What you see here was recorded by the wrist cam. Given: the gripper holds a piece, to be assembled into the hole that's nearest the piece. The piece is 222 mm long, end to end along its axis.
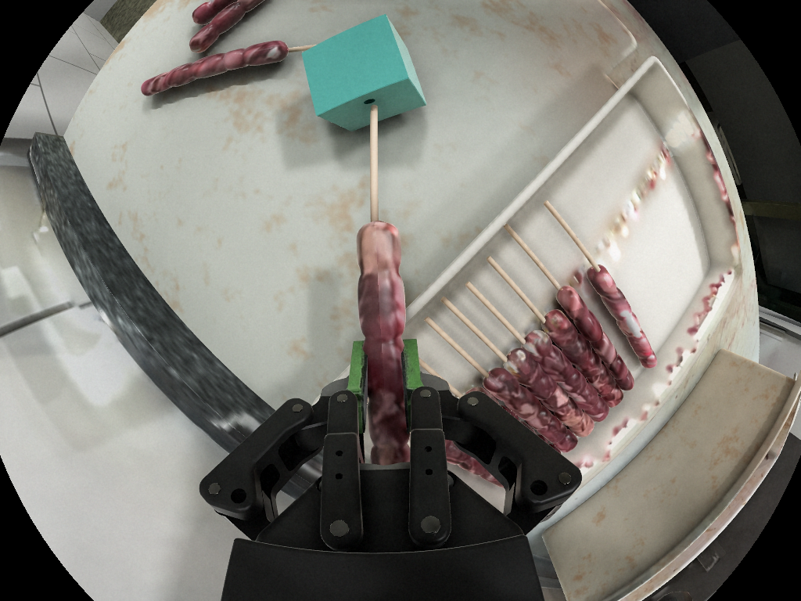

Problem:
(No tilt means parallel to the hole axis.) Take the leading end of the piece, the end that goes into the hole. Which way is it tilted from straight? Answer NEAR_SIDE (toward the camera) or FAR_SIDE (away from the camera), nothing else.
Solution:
FAR_SIDE
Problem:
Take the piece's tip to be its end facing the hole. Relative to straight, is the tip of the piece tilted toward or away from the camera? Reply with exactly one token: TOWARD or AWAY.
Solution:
AWAY
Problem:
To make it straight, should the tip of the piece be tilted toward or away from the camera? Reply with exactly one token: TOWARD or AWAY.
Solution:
TOWARD
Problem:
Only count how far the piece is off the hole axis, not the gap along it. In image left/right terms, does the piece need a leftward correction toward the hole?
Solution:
Yes
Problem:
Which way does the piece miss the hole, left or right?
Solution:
right
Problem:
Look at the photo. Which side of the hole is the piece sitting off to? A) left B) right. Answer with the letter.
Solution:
B
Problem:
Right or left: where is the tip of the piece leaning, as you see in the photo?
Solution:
right
